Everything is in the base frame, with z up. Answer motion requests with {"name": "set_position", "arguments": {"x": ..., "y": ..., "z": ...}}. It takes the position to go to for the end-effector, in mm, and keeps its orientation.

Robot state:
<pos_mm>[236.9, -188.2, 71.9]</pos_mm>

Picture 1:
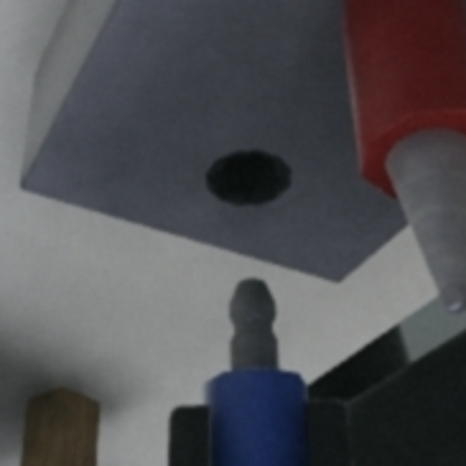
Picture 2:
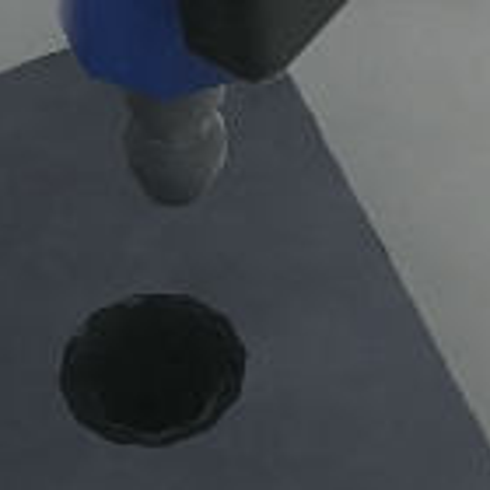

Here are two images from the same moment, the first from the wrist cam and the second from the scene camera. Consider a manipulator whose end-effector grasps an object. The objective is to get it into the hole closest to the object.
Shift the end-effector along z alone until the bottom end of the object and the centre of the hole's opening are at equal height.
{"name": "set_position", "arguments": {"x": 236.9, "y": -188.2, "z": 53.9}}
